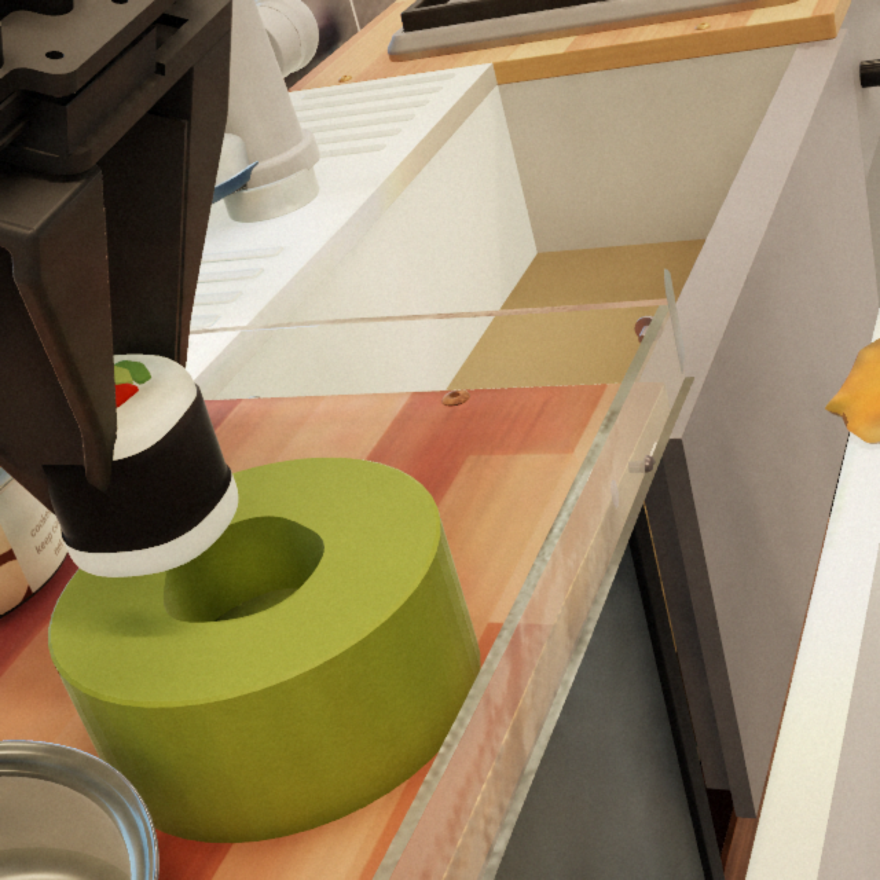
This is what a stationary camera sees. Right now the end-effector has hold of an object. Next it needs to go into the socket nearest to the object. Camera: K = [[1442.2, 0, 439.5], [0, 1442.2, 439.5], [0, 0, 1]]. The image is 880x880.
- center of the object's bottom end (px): (157, 523)
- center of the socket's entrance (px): (242, 566)
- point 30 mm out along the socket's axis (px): (194, 442)
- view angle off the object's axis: 57 degrees
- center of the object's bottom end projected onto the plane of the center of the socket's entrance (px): (191, 605)

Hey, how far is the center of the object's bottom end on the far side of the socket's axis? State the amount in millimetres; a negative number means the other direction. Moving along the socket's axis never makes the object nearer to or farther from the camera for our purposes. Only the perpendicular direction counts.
-6.6

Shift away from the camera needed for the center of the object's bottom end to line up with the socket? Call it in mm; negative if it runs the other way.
+6.6

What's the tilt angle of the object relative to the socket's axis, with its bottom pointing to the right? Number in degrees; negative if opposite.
-1

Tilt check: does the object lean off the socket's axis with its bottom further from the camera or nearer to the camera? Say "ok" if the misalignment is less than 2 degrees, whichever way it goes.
further

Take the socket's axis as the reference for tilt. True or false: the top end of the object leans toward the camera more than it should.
True
